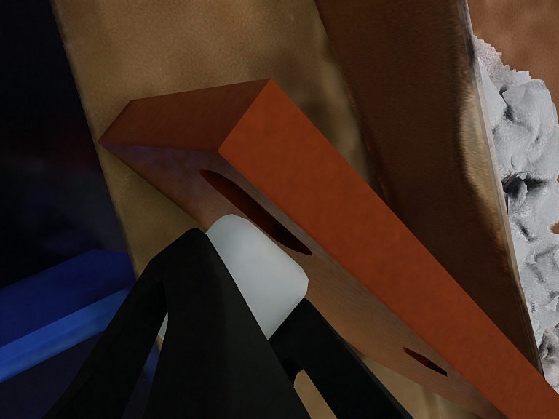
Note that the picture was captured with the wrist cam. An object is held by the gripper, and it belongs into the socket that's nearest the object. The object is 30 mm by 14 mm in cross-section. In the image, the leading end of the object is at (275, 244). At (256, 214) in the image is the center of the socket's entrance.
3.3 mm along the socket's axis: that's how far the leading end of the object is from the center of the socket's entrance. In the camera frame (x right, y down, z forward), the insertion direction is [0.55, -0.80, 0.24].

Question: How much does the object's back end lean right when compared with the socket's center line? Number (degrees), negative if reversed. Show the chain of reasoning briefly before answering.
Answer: Leading end at (275, 244)
10 mm back along its center line: (246, 278)
If it were straight, that would be at (250, 281)
The difference has a component of 4.8 px left
At about 4.48 px/mm, that's 4.8 / 4.48 = 1.1 mm
Its back end leans asin(1.1 / 10) = 6° that way, so its leading end points right
So: -6

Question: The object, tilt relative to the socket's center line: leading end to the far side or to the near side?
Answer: near side

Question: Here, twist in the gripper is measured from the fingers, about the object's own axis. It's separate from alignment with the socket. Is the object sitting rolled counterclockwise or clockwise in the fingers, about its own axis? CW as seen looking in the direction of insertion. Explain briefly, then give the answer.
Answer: Across its leading end, its midline runs from (262, 233) to (289, 256)
Square in the fingers, that would run from (266, 236) to (285, 252)
So it's rolled about 17° clockwise
So: clockwise

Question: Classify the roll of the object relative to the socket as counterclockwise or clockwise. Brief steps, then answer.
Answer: Across its leading end, its midline runs from (262, 233) to (289, 256)
Matched to the socket, that would run from (266, 236) to (285, 252)
So it's rolled about 16° clockwise
So: clockwise
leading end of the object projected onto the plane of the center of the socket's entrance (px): (283, 232)
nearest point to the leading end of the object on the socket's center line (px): (248, 226)
